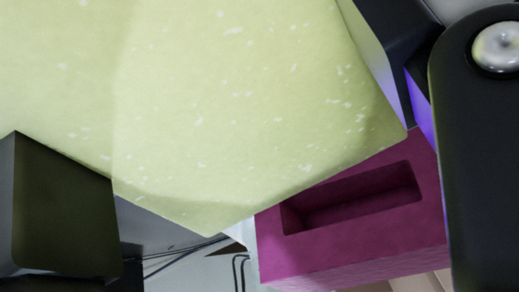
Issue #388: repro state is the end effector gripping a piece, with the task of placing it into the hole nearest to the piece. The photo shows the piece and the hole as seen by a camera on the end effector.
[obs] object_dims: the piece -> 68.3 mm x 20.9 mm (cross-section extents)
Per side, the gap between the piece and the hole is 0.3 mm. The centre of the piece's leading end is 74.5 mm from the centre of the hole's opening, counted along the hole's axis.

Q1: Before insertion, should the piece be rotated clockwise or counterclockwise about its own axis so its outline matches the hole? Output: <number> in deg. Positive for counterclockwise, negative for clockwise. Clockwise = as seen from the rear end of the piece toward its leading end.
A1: -11

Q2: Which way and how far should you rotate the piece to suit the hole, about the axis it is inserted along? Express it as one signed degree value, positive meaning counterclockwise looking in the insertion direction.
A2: -11°

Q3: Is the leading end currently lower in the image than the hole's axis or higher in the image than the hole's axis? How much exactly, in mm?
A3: 15.2 mm lower

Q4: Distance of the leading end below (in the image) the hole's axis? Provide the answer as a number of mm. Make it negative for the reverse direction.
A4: +15.2

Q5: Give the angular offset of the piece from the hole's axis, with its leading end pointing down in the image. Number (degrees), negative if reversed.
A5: +1

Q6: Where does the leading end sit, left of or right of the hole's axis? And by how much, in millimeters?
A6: 3.9 mm right

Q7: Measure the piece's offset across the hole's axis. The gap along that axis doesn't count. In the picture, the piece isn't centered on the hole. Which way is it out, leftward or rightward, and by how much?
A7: Rightward, 3.9 mm

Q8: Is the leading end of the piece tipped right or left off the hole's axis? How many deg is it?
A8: 1 degree left

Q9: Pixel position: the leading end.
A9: x=291, y=166

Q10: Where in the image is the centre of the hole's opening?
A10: x=343, y=199

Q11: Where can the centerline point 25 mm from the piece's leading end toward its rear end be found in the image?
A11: x=254, y=126

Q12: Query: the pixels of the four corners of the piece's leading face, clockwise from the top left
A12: x=198, y=187, x=377, y=89, x=410, y=139, x=208, y=240

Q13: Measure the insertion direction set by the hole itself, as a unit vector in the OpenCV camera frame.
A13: [0.47, 0.43, 0.77]

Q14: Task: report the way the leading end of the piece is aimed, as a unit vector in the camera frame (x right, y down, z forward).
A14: [0.46, 0.45, 0.77]

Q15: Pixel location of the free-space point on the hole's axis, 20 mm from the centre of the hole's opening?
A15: x=330, y=184

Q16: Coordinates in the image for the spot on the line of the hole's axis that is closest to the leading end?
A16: x=278, y=128
